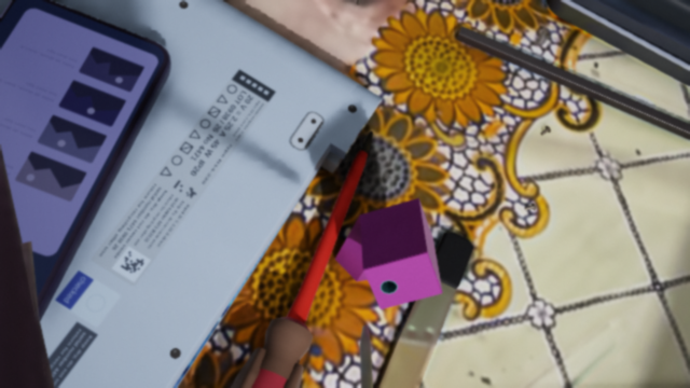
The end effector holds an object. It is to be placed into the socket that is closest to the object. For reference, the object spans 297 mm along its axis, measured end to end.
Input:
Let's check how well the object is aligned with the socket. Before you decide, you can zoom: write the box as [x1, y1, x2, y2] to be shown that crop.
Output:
[280, 218, 450, 388]
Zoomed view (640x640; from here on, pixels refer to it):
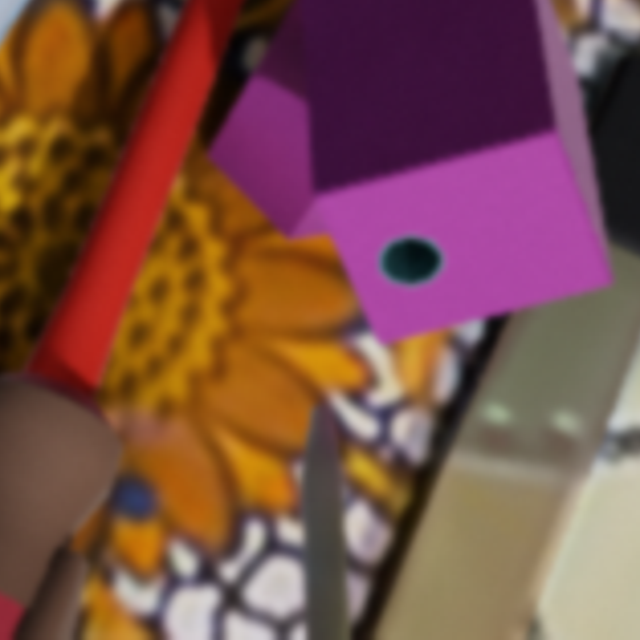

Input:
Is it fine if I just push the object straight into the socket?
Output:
Not yet. Tilt the object's tail end 10° farther from the camera, pivoting on its leading end. Shift the object 10 mm right. Then push it straight in.
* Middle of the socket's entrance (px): (410, 261)
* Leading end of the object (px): (320, 406)
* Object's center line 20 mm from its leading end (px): (324, 534)
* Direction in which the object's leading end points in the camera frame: [0.00, -0.42, 0.91]

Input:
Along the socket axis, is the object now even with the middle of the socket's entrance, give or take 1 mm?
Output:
No
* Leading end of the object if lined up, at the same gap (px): (424, 401)
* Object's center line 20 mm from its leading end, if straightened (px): (329, 564)
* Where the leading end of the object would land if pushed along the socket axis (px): (312, 266)
